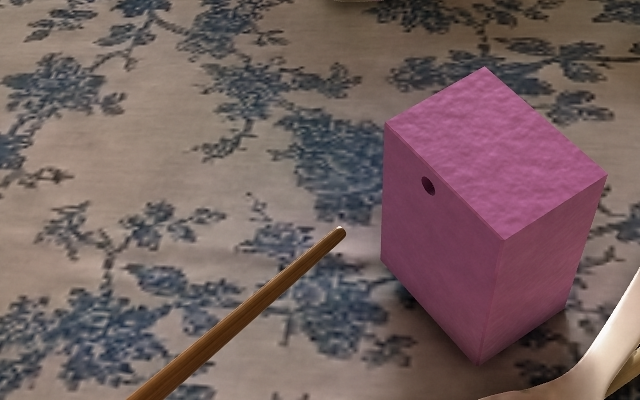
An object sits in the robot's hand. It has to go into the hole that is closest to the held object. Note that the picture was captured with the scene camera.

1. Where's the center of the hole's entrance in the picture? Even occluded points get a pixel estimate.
(428, 186)

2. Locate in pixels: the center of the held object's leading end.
(343, 230)

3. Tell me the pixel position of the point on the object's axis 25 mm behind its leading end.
(259, 302)

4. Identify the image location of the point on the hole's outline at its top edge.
(422, 176)

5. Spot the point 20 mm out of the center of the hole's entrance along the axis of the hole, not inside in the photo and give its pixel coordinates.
(359, 227)

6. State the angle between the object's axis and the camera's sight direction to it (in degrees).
74

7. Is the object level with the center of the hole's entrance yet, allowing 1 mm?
No

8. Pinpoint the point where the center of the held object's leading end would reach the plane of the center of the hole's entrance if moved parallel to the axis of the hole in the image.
(429, 178)

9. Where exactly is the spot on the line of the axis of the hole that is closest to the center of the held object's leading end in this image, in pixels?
(342, 237)

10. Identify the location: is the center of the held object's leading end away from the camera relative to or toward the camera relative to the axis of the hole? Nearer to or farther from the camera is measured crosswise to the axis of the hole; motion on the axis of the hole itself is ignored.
Toward

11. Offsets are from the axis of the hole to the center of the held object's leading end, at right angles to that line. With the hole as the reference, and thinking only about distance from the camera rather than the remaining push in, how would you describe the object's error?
Closer to the camera than the target

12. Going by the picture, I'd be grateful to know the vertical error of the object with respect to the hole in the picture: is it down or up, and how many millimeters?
Up, 1.3 mm

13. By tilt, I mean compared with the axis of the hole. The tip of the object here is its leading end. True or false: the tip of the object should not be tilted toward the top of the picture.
True

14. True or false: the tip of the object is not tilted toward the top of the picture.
False

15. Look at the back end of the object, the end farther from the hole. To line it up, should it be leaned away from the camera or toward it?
Toward it

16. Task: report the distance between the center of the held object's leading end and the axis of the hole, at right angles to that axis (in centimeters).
0.30
